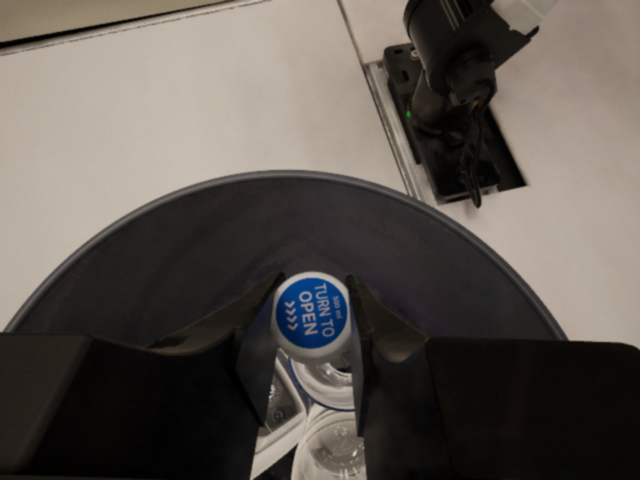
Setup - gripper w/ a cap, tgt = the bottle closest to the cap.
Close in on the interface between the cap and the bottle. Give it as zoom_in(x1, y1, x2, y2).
zoom_in(190, 130, 440, 380)
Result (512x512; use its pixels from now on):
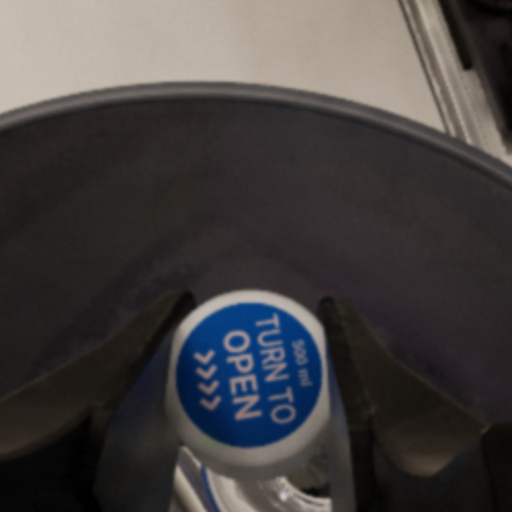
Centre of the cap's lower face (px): (254, 394)
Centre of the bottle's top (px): (330, 446)
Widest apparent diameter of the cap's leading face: 168 px
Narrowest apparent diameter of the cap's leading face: 165 px
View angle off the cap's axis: 13°
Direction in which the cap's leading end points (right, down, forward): [0.04, 0.43, 0.90]
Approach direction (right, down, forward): [0.01, 0.30, 0.95]

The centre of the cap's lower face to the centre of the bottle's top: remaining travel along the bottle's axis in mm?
Hard to tell from nearly end-on: roughly 1 to 17 mm. A look from the side would settle it.
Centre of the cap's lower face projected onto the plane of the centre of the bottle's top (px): (255, 399)
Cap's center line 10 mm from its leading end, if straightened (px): (252, 389)

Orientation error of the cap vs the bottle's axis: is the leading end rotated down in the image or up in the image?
Down

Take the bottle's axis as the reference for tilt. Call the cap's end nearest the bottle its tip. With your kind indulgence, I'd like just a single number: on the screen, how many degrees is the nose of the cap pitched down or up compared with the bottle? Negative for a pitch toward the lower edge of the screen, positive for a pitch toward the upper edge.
-8°

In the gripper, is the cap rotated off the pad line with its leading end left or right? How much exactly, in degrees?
0°

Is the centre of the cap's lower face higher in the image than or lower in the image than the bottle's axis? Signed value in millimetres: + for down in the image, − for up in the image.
-9.1

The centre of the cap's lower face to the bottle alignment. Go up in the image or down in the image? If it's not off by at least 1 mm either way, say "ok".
Down

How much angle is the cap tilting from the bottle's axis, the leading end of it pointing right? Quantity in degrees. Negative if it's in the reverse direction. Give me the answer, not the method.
1
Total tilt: 8°
